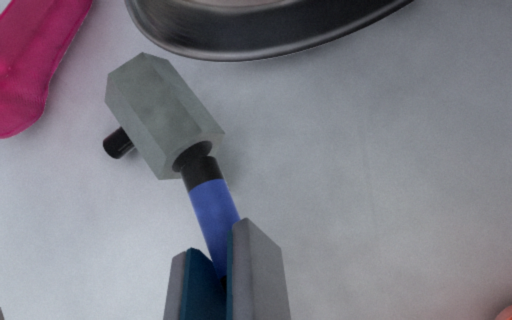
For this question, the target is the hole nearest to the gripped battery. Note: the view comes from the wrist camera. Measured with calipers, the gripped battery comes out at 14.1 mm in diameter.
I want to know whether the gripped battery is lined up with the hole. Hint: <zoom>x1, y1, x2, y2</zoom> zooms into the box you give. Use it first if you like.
<zoom>120, 100, 270, 250</zoom>
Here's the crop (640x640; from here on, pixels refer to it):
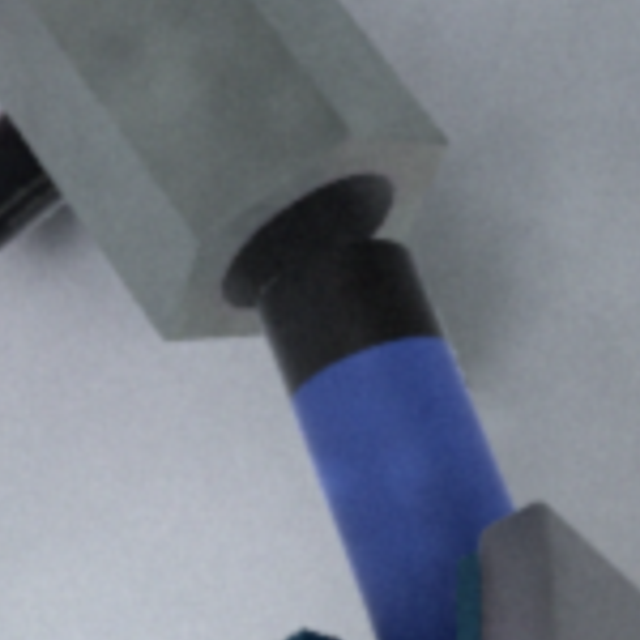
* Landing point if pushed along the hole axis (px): (303, 231)
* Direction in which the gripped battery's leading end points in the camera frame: [-0.38, -0.86, 0.33]
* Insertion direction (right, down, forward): [-0.59, -0.75, 0.31]
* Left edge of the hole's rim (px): (225, 302)
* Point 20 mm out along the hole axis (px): (440, 420)
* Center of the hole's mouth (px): (309, 242)
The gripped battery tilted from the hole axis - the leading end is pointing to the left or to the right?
Right
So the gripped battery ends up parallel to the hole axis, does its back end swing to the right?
Yes
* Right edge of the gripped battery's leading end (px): (401, 233)
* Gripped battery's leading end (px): (327, 264)
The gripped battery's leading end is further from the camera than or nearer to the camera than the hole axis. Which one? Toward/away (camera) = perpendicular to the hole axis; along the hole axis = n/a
Nearer
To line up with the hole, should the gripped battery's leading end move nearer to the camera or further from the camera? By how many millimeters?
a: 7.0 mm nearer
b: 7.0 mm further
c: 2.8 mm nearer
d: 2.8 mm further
d
